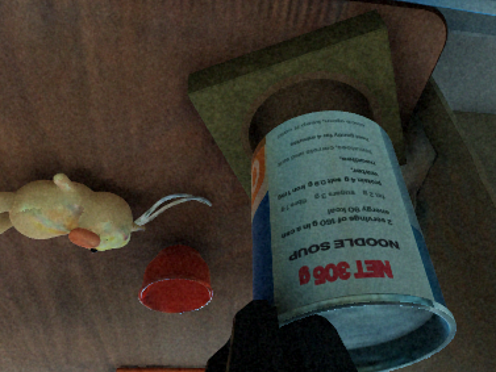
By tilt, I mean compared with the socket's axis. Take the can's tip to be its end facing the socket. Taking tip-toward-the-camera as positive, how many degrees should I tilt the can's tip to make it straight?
-2 degrees
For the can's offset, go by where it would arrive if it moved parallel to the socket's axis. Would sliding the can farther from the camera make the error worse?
No
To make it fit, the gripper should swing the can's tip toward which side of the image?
Left
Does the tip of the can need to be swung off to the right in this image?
No.
